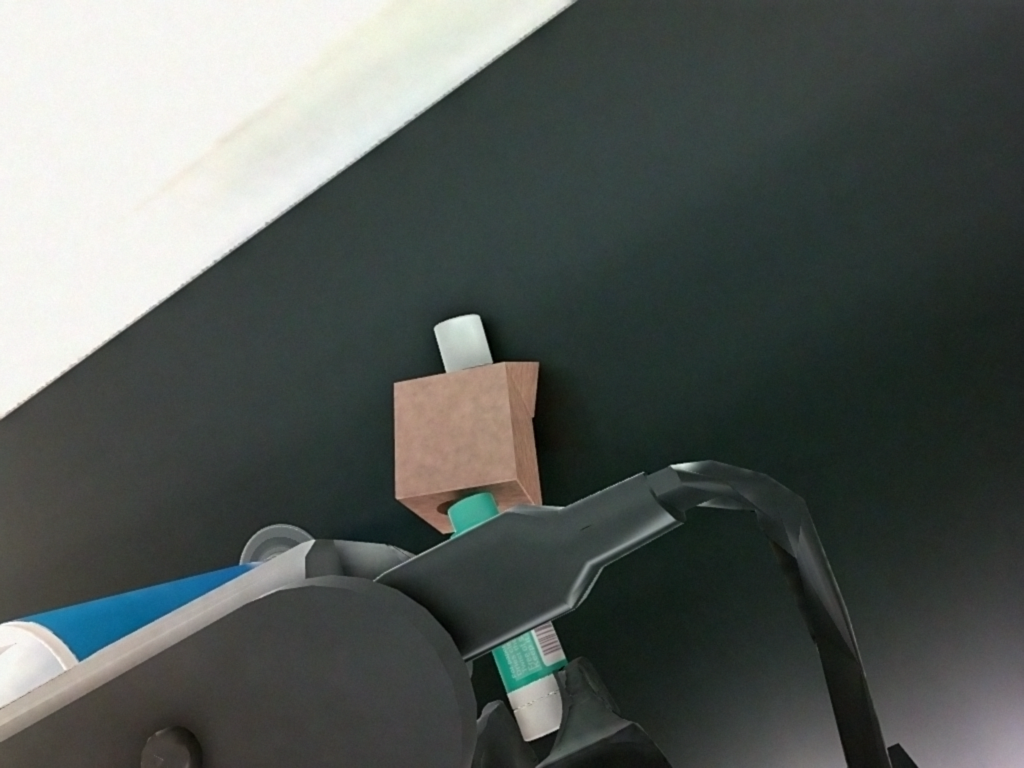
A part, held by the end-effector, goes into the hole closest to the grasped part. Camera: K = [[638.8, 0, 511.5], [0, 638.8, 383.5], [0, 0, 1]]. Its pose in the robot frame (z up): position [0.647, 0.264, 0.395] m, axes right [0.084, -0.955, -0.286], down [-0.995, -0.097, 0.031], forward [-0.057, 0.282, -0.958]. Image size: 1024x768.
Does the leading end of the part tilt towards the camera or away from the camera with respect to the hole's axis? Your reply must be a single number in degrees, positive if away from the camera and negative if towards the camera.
-1

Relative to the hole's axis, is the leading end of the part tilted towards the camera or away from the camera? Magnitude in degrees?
1 degree towards

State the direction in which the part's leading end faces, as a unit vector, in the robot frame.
[0.77, 0.56, -0.30]

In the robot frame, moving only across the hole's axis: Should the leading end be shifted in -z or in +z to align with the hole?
-z

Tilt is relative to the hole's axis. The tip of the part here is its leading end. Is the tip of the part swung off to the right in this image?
No.

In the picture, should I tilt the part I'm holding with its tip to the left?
No

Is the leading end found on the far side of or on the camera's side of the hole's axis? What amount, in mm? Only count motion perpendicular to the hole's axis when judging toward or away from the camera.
15.2 mm to the camera's side

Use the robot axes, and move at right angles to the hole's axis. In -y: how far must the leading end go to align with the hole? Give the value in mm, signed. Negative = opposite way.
-4.5

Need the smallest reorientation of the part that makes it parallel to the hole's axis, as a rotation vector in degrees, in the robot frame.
[-9, 5, -14]

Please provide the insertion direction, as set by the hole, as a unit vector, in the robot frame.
[0.84, 0.31, -0.44]

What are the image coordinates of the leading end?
[470, 503]

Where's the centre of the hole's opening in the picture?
[467, 507]

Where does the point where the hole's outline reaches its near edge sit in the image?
[467, 497]

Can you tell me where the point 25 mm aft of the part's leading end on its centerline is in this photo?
[499, 578]

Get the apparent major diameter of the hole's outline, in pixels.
63

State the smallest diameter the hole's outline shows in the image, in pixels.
18

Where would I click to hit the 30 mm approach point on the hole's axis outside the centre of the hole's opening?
[473, 597]

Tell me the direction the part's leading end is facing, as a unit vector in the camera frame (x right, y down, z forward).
[-0.38, -0.83, 0.40]

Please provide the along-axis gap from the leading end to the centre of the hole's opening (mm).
3.5

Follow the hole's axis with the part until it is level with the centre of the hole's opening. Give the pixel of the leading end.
[469, 493]
